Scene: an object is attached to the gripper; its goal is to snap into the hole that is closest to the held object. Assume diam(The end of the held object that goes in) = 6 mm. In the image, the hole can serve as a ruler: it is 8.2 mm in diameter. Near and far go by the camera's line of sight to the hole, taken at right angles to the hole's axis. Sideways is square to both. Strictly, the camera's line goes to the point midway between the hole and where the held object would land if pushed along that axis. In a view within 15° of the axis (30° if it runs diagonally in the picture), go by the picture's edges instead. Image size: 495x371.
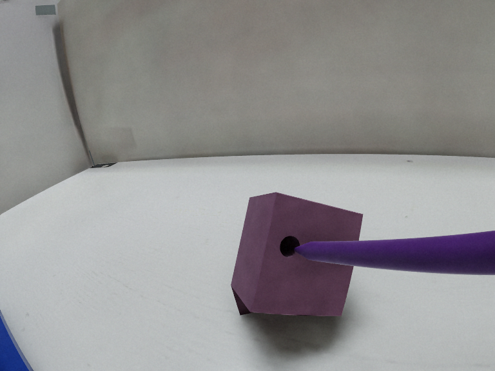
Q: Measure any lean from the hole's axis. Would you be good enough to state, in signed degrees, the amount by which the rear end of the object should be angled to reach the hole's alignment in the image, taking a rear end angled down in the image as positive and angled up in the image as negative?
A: +5°

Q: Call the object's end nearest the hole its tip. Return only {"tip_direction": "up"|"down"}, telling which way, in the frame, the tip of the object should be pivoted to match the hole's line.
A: {"tip_direction": "up"}

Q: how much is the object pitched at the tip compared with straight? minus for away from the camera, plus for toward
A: -4°

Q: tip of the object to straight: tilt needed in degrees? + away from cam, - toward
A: -4°
